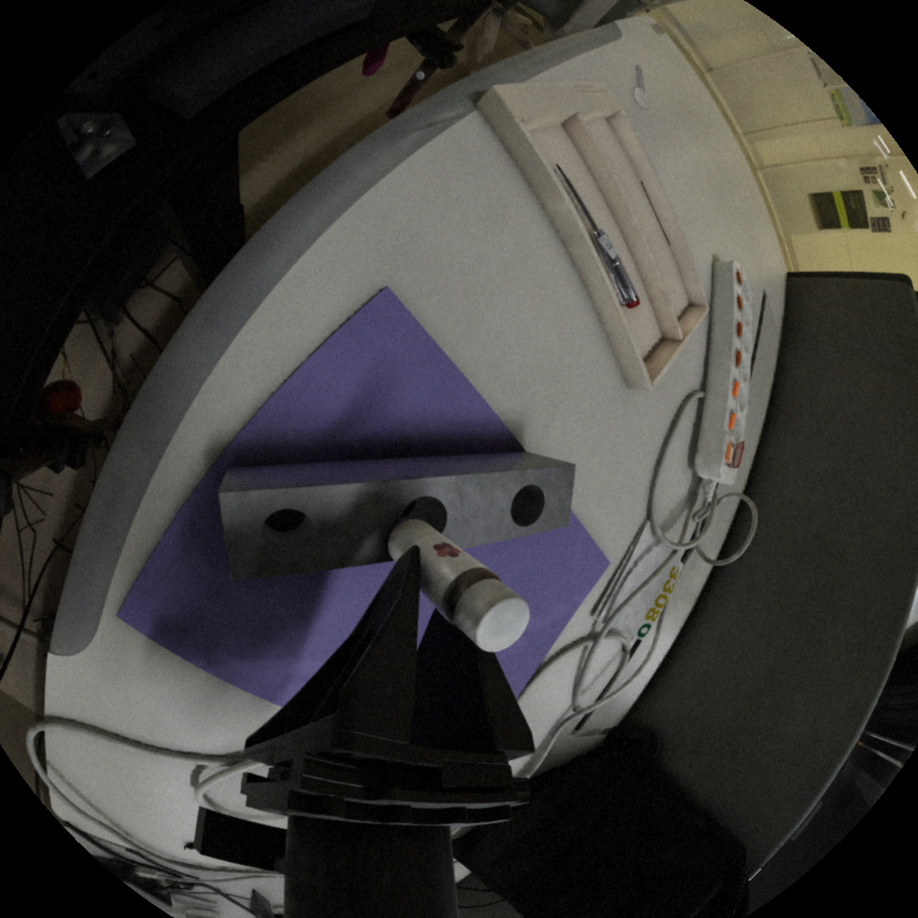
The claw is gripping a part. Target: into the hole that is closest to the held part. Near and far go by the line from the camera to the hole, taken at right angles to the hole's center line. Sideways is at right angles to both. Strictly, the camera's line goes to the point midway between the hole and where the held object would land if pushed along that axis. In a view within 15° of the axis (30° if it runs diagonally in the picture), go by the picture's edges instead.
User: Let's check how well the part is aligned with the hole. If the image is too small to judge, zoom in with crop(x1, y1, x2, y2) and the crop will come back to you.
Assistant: crop(270, 490, 490, 710)
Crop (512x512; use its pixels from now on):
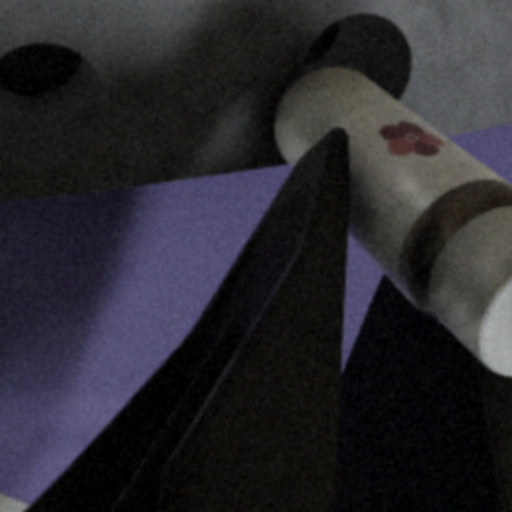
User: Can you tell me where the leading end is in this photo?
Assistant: (325, 118)
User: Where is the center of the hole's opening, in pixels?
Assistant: (358, 71)
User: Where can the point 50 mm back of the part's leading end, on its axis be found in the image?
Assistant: (444, 228)
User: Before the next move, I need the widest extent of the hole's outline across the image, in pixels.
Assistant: 120 px
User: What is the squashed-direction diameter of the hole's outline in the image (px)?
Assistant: 103 px
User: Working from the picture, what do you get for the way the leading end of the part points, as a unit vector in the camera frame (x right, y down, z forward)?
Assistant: [-0.49, -0.17, 0.86]
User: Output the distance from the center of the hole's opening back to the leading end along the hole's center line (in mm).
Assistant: 1 mm
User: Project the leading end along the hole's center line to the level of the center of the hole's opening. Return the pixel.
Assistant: (324, 116)
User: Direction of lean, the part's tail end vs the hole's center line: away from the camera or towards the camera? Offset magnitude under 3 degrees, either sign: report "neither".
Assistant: neither
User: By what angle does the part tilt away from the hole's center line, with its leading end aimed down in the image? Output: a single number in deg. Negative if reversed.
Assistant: 0
